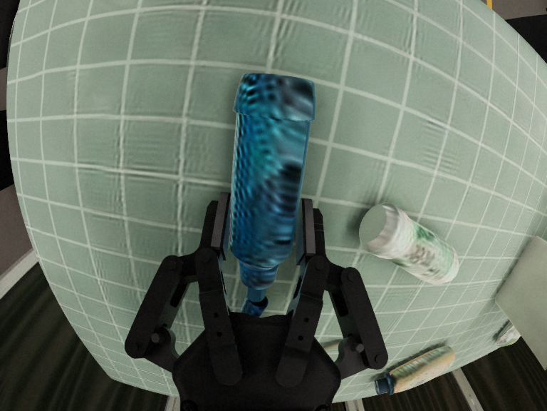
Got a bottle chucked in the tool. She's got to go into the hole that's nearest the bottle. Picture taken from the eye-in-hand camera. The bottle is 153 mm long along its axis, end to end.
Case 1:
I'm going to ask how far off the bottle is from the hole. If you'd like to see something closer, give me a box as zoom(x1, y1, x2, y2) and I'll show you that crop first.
zoom(220, 220, 320, 320)
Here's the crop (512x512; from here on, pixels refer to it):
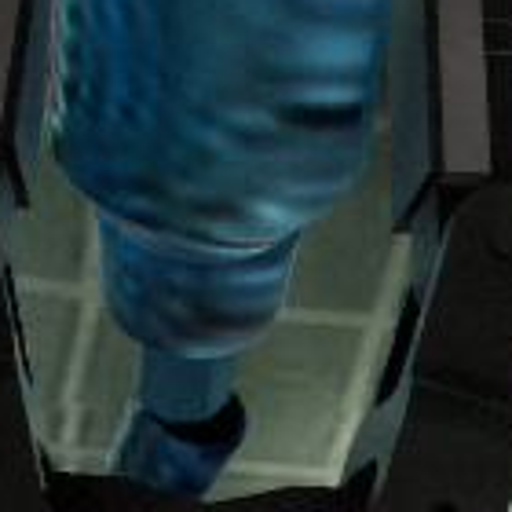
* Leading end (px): (182, 387)
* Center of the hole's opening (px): (193, 404)
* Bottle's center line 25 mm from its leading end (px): (193, 274)
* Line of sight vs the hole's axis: 47°
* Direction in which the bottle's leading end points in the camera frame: [-0.11, 0.88, 0.47]
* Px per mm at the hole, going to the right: 6.4
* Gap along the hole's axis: 3.1 mm
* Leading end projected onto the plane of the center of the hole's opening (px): (175, 400)
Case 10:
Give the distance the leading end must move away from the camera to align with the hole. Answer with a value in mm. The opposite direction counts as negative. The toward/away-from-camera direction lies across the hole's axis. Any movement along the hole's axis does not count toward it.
1.1
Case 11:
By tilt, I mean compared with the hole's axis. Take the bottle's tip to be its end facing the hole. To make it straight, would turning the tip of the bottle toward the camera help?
Yes
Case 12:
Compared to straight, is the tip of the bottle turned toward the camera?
No
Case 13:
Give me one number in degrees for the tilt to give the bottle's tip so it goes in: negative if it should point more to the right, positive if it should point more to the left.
+13°
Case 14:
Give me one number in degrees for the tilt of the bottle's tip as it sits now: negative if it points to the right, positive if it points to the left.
-13°
